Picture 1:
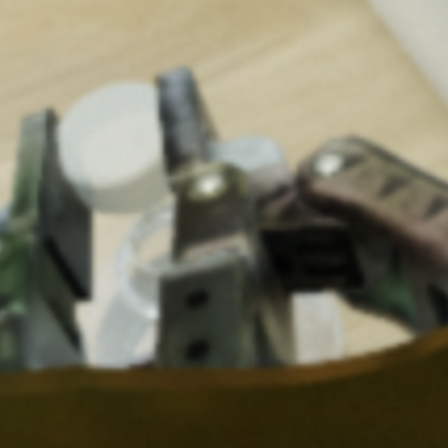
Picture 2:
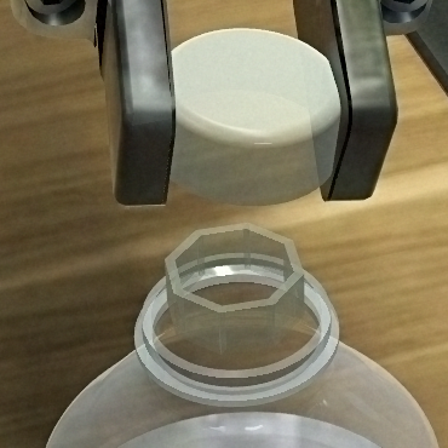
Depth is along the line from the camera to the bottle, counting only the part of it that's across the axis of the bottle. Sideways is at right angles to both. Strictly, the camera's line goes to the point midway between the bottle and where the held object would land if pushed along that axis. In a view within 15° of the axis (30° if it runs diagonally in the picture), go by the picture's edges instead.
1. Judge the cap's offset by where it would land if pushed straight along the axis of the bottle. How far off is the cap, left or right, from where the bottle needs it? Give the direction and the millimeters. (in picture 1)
0.7 mm left
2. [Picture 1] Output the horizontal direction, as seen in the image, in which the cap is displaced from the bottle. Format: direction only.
left
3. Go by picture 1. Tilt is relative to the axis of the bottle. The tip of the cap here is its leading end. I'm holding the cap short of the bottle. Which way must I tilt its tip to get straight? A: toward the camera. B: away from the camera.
B
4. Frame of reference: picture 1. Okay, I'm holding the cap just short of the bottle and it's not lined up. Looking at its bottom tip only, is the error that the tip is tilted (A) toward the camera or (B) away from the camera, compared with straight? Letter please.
A
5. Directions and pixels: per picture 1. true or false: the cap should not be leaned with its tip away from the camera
false
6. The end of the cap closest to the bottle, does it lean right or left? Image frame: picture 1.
It leans right.
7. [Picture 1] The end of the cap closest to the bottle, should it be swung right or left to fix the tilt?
It should be swung left.
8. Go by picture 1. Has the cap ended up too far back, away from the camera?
Yes
